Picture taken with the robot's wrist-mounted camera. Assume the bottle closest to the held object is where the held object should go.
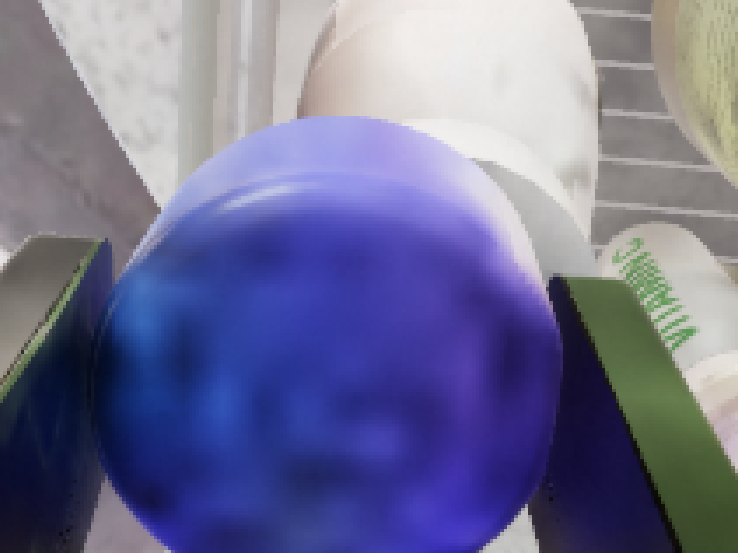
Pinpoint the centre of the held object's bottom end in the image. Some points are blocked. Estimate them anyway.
(337,316)
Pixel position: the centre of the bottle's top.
(430,329)
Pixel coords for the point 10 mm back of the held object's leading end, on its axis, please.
(332,373)
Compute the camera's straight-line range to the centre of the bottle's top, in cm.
9.8 cm
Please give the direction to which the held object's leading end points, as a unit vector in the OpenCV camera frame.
[-0.01, -0.41, 0.91]
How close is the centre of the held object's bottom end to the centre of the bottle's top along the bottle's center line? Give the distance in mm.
5 mm
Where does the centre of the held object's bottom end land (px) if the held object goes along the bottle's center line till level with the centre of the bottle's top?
(342,295)
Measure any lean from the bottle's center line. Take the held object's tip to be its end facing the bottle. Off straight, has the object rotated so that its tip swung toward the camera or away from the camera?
Toward the camera
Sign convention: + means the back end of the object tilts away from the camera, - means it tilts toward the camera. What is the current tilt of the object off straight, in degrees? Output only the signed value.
+5
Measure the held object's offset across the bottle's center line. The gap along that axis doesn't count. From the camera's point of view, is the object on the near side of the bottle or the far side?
The near side.
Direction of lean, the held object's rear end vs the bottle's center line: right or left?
right
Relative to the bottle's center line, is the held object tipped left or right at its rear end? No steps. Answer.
right
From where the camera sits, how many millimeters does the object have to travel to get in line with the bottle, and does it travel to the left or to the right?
9 mm, to the right
